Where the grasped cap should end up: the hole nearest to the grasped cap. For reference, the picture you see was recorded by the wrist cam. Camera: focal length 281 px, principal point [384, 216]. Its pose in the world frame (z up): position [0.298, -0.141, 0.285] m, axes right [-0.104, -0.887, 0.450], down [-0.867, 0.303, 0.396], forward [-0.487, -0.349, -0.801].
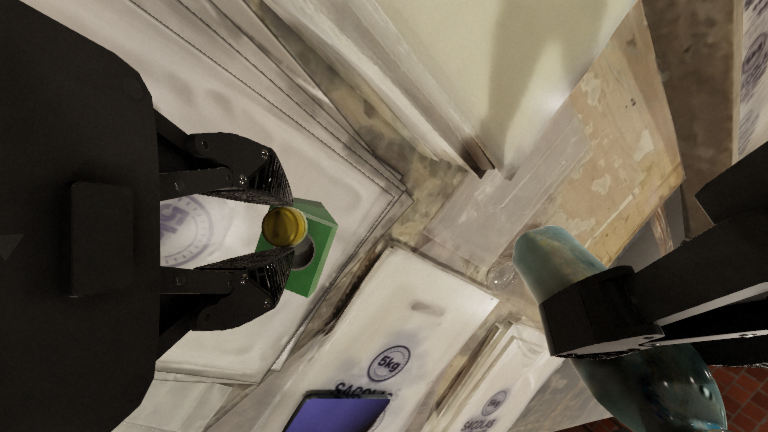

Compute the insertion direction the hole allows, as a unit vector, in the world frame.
[-0.45, -0.44, -0.78]
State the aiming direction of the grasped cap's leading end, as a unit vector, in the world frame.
[-0.52, -0.45, -0.73]
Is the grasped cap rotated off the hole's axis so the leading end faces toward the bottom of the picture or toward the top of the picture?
down
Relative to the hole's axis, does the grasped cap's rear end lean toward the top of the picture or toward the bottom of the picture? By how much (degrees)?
5 deg up
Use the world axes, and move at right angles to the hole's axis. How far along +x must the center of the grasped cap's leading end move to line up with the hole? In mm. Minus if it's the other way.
-15.1
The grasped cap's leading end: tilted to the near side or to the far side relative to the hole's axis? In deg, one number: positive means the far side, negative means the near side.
-1
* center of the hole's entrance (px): [294, 249]
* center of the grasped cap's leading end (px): [289, 226]
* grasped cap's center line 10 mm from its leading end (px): [282, 226]
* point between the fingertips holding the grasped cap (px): [288, 226]
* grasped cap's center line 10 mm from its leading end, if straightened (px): [282, 228]
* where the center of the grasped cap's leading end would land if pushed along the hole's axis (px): [291, 226]
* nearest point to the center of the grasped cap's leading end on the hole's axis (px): [292, 250]
